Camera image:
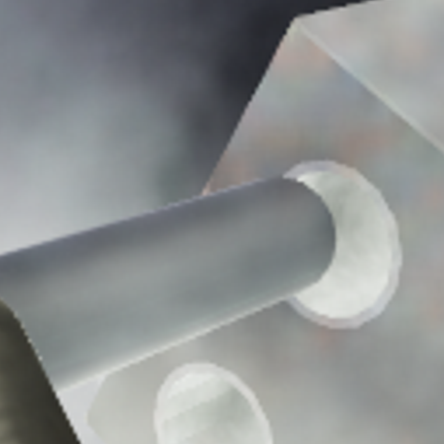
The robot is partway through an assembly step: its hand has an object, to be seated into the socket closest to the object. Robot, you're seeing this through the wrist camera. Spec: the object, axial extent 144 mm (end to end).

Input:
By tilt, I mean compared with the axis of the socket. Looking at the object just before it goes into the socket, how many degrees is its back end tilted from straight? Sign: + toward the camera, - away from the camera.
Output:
+8°
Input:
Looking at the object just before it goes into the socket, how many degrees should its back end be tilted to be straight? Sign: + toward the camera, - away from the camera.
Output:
-8°
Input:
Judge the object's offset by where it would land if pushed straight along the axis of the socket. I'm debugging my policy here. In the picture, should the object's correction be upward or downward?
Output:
Downward
